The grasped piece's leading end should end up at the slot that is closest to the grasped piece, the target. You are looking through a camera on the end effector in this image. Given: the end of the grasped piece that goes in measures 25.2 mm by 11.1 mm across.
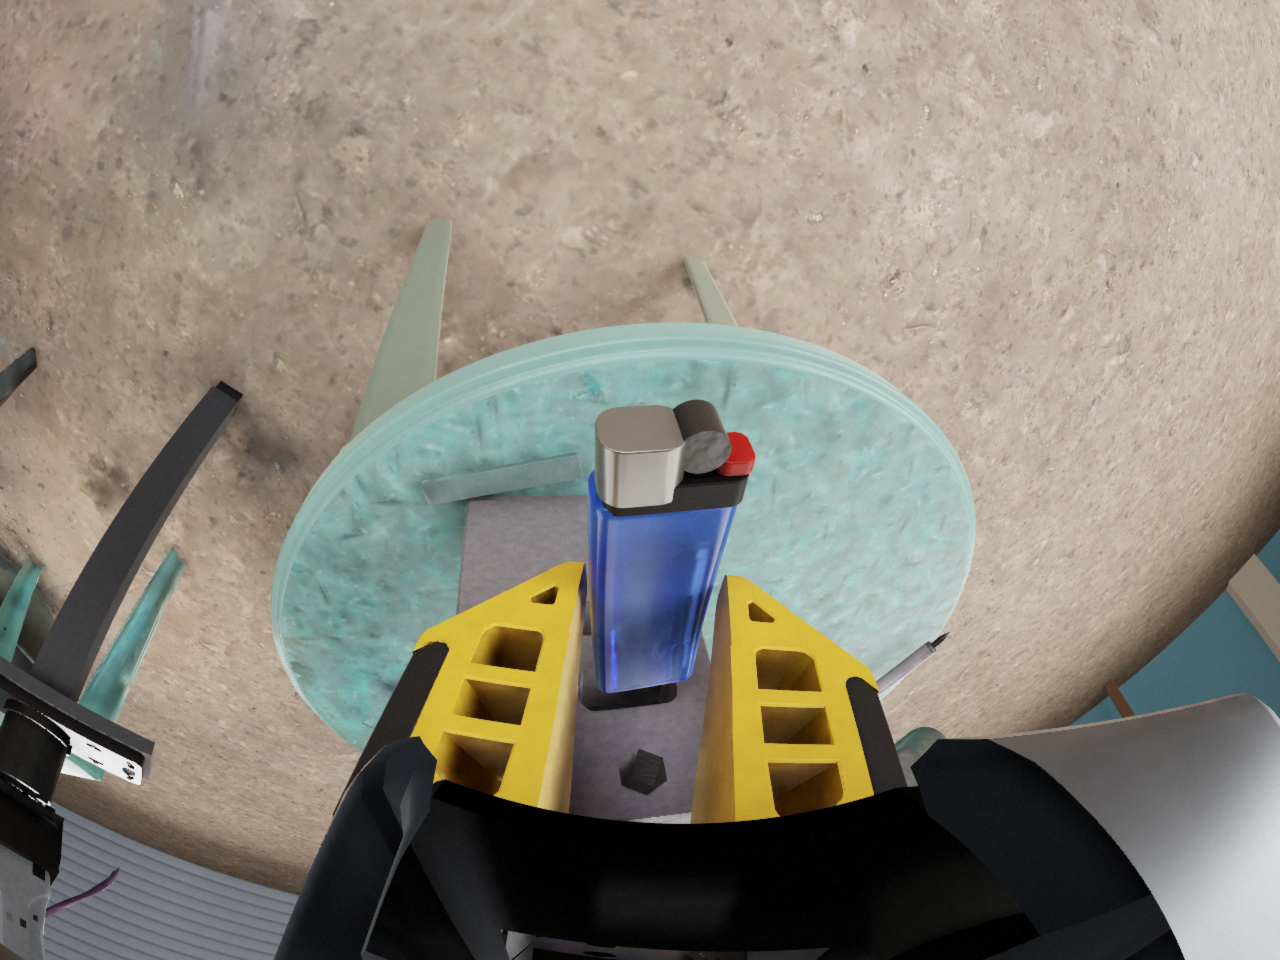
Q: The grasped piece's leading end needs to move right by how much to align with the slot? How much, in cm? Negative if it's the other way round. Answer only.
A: -0.32

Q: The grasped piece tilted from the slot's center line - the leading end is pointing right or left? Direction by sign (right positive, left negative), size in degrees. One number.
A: 1

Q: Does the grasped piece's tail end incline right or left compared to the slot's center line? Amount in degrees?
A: 1° left

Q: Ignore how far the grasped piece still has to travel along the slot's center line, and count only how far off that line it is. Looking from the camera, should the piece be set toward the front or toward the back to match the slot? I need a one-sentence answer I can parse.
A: It should be set toward the back.

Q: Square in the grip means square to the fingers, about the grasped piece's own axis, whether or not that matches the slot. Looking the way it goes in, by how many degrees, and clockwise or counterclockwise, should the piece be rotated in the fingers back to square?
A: It should be rotated 14° clockwise back to square.

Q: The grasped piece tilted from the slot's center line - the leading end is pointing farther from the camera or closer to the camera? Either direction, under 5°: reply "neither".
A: Farther

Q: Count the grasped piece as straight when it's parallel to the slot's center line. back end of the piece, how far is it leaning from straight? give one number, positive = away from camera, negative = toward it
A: -7°

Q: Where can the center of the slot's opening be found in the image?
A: [627, 687]

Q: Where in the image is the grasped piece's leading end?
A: [642, 670]

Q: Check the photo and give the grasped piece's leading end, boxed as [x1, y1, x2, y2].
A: [593, 647, 691, 694]

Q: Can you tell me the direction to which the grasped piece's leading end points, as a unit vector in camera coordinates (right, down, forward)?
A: [-0.06, 0.71, 0.70]

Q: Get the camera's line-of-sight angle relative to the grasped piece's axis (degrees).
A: 26

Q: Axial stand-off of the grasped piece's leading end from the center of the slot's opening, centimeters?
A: 1.51 cm

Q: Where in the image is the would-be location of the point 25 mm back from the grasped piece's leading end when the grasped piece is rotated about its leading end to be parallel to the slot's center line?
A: [654, 608]
